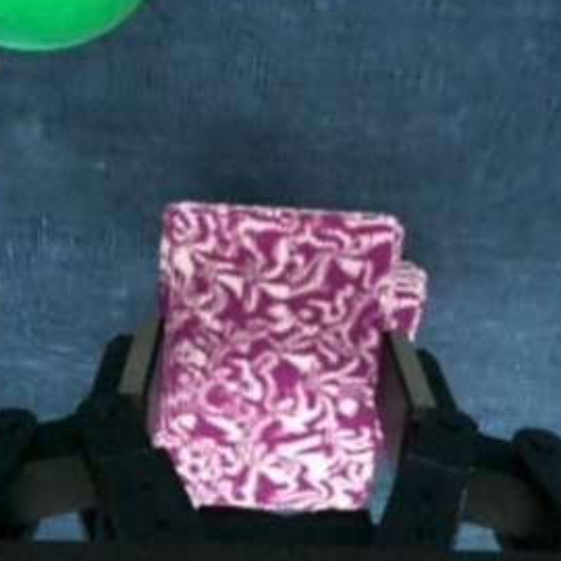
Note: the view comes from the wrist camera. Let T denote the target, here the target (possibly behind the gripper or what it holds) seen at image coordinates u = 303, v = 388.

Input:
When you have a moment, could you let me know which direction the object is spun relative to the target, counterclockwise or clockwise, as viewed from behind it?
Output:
Counterclockwise
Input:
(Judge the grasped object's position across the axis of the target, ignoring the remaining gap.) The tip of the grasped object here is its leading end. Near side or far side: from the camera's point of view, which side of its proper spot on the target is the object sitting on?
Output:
Near side
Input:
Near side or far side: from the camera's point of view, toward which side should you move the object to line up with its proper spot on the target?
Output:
Far side
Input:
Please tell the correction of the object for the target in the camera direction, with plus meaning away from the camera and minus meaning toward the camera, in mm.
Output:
+27.2 mm
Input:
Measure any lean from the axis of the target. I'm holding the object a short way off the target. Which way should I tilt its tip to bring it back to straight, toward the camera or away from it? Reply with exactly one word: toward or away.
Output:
toward
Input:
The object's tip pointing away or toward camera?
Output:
away
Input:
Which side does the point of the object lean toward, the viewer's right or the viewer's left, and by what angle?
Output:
The viewer's left, 6°
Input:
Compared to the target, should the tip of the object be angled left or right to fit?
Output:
Right.
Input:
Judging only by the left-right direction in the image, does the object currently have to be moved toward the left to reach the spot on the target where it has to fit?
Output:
No
